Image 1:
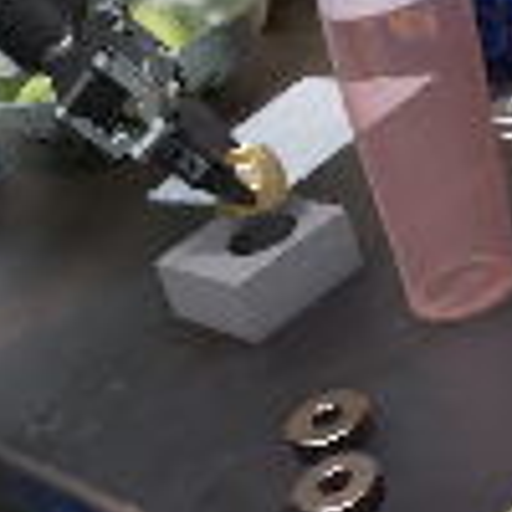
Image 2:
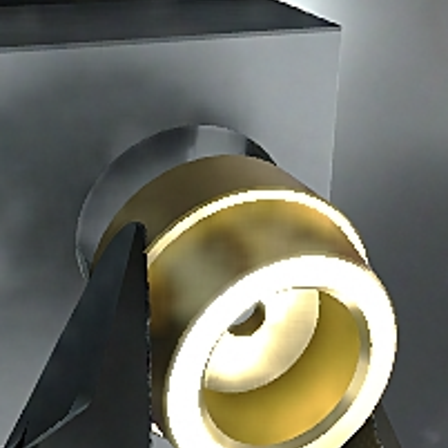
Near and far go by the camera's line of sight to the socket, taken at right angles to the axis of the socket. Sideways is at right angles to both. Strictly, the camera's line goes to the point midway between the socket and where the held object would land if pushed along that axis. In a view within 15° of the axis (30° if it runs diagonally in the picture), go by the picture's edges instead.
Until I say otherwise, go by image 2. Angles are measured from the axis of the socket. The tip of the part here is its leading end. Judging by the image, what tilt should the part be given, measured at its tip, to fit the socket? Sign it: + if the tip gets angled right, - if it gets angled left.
4°
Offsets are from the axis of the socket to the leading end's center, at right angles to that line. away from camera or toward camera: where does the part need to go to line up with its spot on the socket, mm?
away from camera, 3.0 mm
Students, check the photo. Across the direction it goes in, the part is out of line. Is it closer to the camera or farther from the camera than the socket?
Closer
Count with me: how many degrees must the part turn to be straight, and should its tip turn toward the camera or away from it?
3 degrees, toward the camera.
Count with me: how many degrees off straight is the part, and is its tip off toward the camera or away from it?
3 degrees, away from the camera.
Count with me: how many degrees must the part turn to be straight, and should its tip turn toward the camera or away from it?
3 degrees, toward the camera.
